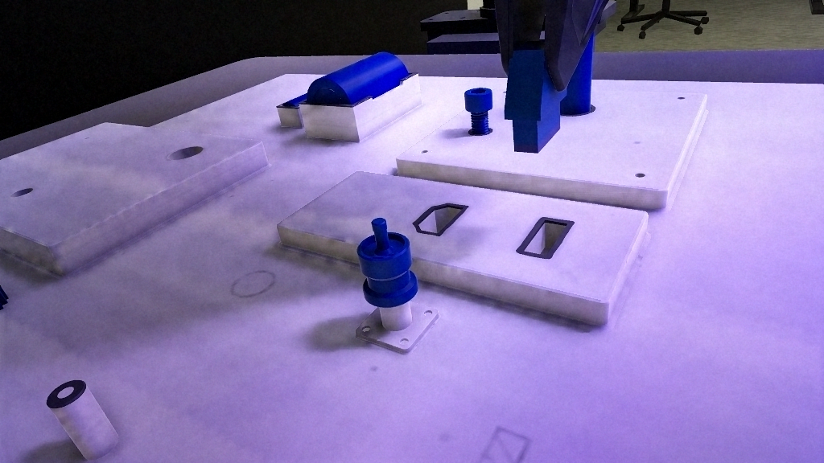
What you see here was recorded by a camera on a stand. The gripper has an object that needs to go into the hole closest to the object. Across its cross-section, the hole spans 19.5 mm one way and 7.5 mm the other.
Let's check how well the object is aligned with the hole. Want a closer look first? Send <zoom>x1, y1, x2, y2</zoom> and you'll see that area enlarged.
<zoom>340, 0, 710, 370</zoom>
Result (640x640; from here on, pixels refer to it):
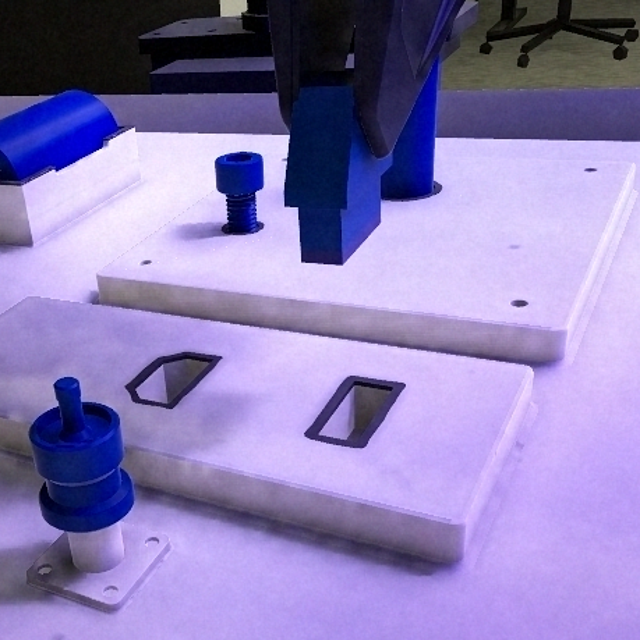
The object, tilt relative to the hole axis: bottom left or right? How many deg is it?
1° right
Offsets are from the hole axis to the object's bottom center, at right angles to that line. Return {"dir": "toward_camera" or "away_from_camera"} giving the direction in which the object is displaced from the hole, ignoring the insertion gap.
{"dir": "away_from_camera"}
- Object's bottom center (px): (342,241)
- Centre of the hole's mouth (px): (355,409)
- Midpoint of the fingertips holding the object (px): (336,138)
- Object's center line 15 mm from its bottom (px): (339,148)
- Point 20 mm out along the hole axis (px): (355,306)
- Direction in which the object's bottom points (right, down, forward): [0.15, 0.85, 0.50]
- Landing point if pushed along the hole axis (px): (343,404)
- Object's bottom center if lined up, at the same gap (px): (355,245)
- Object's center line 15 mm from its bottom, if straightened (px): (341,148)
